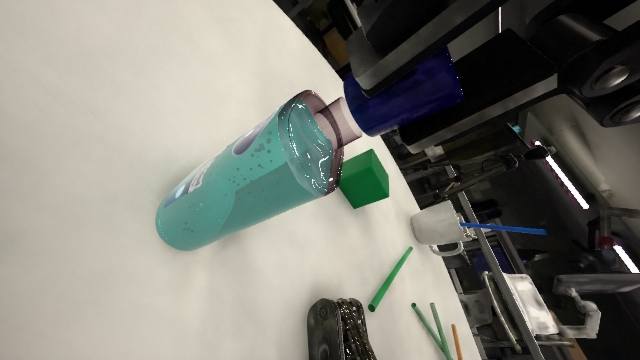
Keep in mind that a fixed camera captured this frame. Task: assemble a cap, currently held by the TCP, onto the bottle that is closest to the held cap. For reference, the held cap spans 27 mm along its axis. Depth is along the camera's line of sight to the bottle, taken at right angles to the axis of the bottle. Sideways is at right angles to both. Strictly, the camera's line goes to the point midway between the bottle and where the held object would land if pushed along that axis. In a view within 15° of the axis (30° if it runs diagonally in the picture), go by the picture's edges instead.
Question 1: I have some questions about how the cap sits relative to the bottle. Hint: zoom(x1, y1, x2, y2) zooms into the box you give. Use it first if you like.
zoom(280, 0, 500, 220)
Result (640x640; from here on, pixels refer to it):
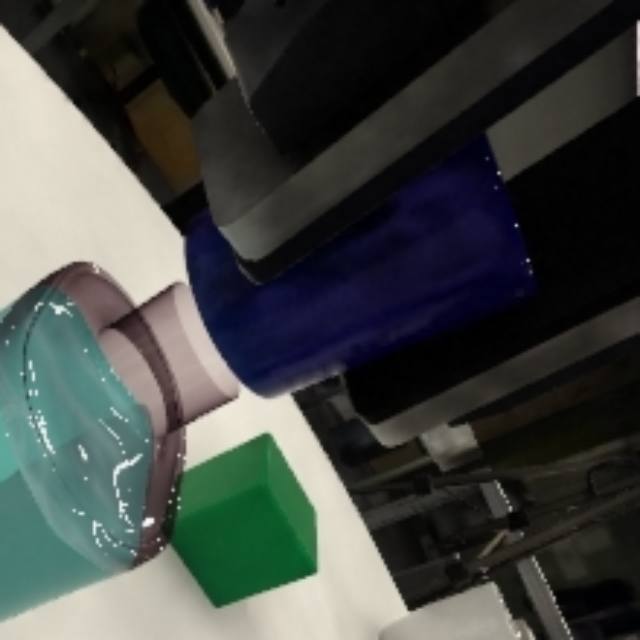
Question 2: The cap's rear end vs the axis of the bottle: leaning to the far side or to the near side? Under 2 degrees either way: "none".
Near side
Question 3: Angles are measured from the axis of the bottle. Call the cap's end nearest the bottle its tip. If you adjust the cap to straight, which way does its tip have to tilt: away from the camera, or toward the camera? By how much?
Toward the camera, 9.5 degrees
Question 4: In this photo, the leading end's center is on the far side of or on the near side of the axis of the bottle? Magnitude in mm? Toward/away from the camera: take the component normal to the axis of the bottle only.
1 mm to the far side
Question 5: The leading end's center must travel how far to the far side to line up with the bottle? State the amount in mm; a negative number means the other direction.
-1
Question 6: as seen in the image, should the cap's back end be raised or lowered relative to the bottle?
it should be raised.
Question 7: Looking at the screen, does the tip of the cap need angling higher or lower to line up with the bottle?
Lower
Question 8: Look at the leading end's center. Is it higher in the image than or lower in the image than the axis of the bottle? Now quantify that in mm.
1 mm higher
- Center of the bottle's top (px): [135, 382]
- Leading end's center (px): [238, 309]
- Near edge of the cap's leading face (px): [203, 327]
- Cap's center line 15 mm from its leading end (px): [368, 240]
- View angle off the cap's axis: 69.9 degrees
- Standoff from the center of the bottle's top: 15 mm
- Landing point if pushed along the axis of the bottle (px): [133, 370]
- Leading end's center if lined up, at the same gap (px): [241, 321]
